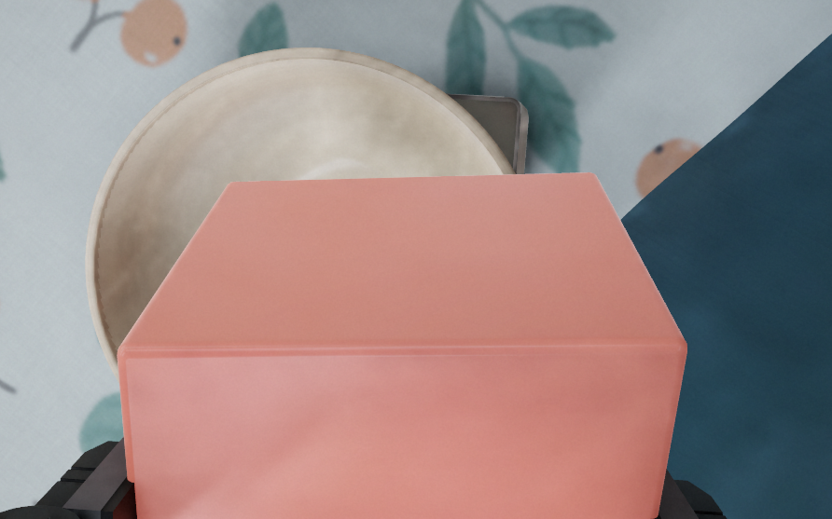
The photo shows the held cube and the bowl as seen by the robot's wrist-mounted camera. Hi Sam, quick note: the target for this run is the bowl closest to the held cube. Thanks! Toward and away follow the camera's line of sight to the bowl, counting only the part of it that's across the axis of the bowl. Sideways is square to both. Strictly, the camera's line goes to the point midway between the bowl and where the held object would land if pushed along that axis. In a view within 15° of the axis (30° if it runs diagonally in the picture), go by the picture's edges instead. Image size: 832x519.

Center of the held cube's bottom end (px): (400, 343)
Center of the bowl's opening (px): (308, 285)
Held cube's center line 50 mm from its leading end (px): (389, 499)
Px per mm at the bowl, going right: 4.0
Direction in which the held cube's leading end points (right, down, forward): [0.07, -0.36, 0.93]
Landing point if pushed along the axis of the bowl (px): (413, 294)
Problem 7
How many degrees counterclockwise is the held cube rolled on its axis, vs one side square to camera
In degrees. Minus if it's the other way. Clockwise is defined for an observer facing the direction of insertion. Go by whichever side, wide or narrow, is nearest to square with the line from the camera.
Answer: 1
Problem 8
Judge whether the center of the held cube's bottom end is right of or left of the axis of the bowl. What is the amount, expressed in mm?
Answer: Right, 24.7 mm
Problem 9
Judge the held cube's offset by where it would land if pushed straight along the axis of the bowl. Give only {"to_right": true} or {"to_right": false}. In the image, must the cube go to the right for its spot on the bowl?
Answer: {"to_right": false}
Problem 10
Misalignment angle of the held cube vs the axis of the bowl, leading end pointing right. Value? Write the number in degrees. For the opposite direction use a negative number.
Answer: -7
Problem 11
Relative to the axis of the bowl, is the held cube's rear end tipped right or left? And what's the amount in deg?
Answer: Right, 7°
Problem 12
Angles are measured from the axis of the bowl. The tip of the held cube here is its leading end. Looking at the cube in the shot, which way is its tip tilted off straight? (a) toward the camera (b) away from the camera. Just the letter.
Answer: a
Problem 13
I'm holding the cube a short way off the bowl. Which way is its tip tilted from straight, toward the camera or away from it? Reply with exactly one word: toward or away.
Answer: toward
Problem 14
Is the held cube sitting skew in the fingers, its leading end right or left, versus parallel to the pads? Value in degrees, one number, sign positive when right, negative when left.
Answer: 0
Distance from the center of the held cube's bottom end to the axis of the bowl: 26.5 mm
